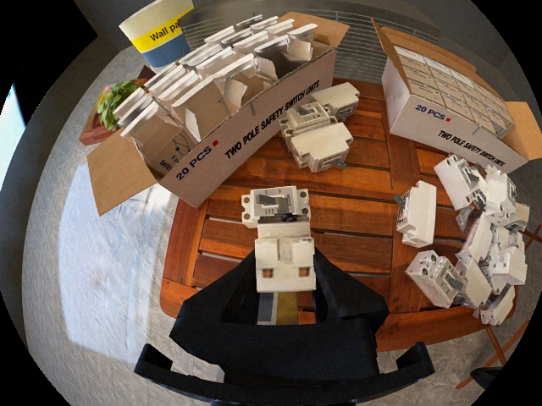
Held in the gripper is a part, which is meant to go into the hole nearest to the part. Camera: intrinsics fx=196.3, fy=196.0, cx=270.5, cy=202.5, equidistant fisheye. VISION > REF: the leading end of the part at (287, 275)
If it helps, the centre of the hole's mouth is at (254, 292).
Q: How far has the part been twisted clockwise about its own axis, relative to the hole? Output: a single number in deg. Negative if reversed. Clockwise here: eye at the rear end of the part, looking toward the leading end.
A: -1
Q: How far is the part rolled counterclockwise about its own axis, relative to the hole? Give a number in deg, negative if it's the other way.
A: 1
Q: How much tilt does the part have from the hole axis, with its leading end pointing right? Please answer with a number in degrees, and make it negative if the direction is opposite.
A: -1
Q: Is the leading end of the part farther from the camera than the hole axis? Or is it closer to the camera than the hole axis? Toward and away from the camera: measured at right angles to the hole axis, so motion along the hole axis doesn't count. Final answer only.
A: closer
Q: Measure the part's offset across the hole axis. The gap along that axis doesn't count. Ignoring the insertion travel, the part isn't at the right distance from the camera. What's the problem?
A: It's too close to the camera.
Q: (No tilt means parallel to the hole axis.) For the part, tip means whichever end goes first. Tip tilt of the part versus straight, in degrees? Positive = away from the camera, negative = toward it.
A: -13°
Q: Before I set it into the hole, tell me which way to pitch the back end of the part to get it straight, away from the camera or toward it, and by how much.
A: Toward the camera by 13°
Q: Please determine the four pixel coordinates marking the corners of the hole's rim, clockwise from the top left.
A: (244, 272), (278, 272), (270, 321), (220, 318)
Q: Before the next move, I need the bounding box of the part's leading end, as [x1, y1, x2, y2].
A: [257, 265, 314, 292]
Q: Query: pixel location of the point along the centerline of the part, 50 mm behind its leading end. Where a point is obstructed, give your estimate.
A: (284, 214)
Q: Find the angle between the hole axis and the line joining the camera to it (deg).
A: 58°
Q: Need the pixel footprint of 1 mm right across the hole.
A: 1.1
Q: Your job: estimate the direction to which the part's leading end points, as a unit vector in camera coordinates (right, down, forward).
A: [0.06, 0.99, -0.11]
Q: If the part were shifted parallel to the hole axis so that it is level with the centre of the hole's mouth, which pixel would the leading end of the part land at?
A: (287, 296)
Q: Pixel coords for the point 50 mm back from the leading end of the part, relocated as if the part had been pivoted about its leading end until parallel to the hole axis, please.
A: (284, 214)
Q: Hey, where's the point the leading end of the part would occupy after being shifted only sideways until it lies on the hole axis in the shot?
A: (252, 272)
